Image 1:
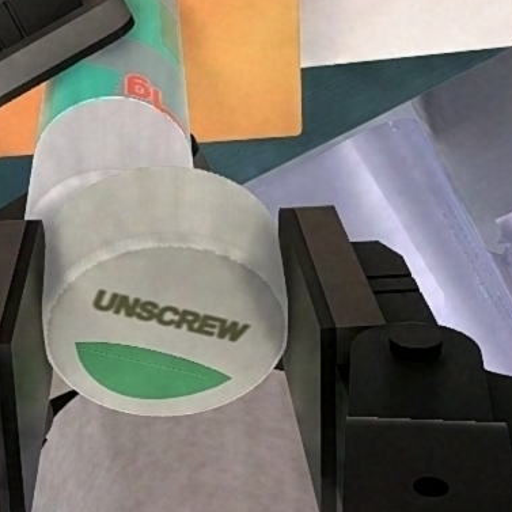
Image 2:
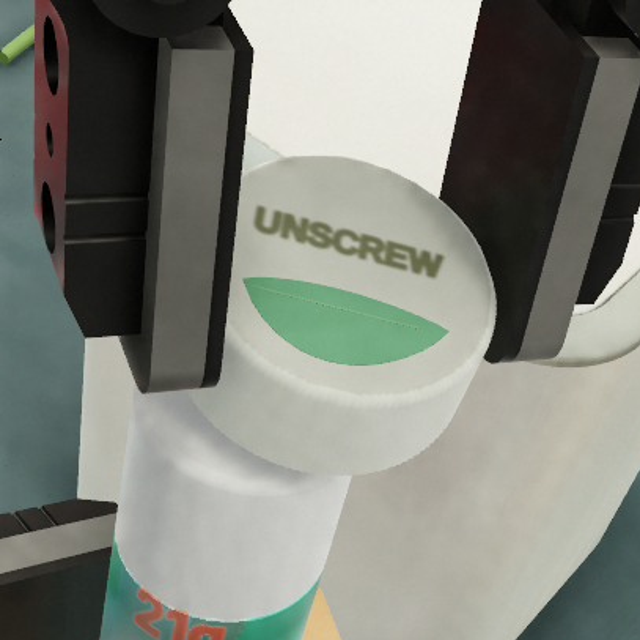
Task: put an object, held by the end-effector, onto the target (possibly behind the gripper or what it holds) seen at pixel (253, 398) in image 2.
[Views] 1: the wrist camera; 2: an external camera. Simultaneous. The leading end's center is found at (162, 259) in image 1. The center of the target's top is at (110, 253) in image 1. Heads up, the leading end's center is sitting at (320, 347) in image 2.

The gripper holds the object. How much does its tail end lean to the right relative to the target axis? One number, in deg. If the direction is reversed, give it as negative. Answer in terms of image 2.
5

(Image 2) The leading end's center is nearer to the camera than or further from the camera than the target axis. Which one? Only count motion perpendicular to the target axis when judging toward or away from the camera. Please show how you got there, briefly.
Image 2: leading end at (320, 347), target at (253, 398)
Image 1: leading end at (162, 259), target at (110, 253)
Let g be the gap along the axis, d the offset away from image 2's camera, and s the offset to the right in image 2
s ≈ 5.7 mm
In image 2 it looks 6.7 mm out along the axis: 0.68 g + 0.73 d - 0.02 s = 6.7
In image 1 it looks 0.6 mm out along the axis: 0.53 g - 0.8 d + 0.29 s = 0.6
Solving: g = 5.0 mm, d = 4.6 mm
Final answer: further

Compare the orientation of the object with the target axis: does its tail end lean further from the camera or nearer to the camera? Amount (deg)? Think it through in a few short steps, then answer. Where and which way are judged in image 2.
If it were straight, the object would be seen about 45° from end-on
It's seen about 37° from end-on
Its tail end leans 45 - 37 = 8° nearer to the camera, so its leading end points further from the camera
Final answer: 8° nearer
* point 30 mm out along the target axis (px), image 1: (105, 391)
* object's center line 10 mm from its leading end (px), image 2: (342, 293)
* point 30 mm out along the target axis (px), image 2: (299, 181)
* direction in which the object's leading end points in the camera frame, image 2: [-0.37, 0.50, 0.78]
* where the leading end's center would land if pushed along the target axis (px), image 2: (312, 379)
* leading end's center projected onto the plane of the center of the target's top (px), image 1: (162, 239)
